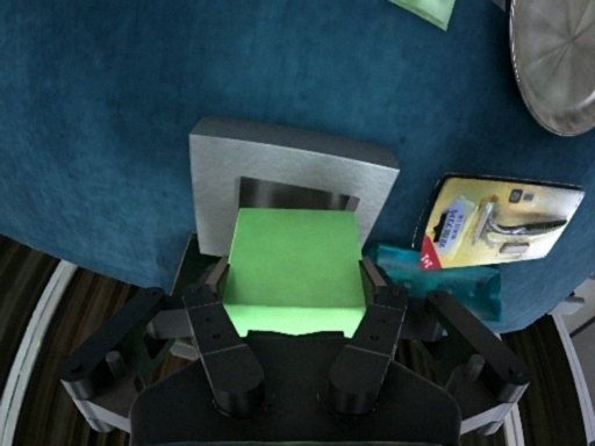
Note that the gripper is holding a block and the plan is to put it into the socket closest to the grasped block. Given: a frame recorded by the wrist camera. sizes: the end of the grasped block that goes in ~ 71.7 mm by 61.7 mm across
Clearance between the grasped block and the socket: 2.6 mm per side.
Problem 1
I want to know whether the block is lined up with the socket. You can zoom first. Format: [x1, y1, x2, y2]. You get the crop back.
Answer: [130, 100, 410, 380]
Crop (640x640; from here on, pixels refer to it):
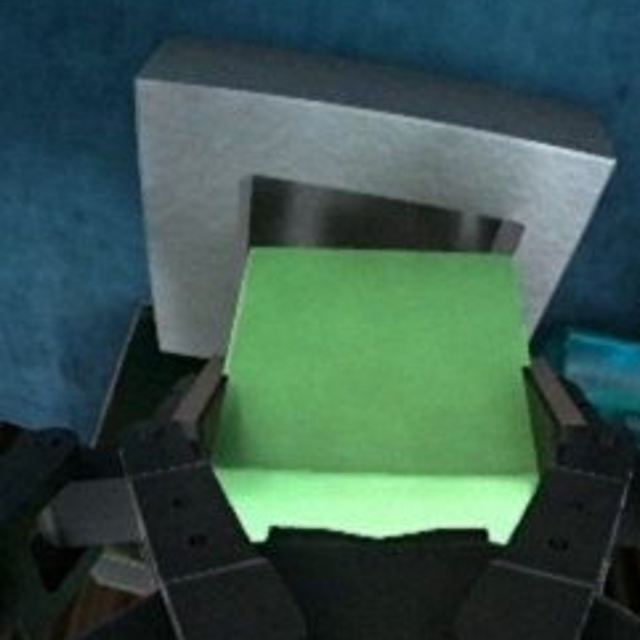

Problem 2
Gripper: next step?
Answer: Turn the block 9° clockwise, as seen from its rear end. Shift the block 5 mm left and 10 mm toward the camera. Then slide it straight in.
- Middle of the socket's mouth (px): [364, 287]
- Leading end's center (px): [378, 321]
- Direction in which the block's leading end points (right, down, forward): [0.04, -0.72, 0.70]
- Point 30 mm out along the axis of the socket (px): [357, 369]
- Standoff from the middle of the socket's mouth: 3 mm
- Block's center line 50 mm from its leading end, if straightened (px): [369, 469]
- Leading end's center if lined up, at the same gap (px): [364, 296]
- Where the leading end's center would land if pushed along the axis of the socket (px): [379, 313]
